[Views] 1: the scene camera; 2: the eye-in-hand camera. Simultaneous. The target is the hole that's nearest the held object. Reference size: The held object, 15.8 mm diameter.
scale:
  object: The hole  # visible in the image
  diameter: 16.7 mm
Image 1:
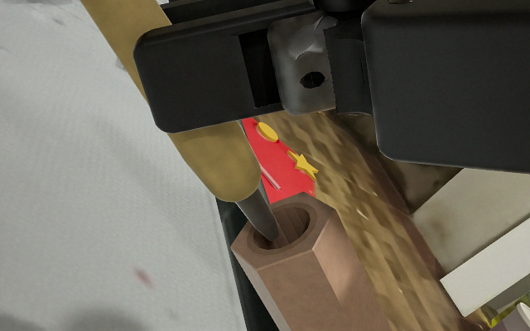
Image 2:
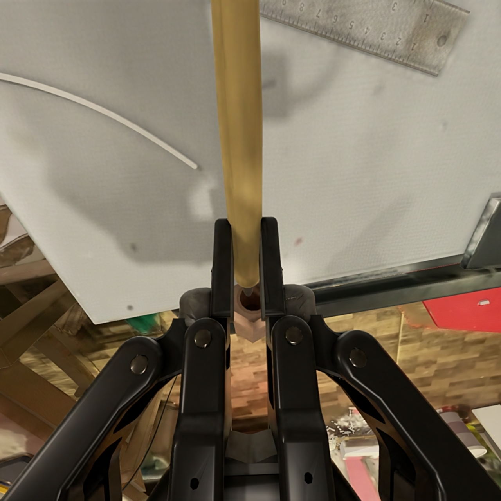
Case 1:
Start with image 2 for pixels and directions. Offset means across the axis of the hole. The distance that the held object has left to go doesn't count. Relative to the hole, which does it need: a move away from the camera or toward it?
toward

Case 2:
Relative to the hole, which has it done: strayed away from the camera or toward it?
away

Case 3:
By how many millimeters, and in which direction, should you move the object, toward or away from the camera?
2.2 mm toward the camera

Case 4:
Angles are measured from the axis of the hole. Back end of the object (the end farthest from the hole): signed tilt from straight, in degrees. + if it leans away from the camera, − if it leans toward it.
4°

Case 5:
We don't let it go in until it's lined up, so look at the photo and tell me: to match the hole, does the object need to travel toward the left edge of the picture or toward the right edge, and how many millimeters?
Toward the right edge, 3.1 mm

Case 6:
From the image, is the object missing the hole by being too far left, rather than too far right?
Yes

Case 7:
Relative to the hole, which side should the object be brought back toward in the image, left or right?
Right
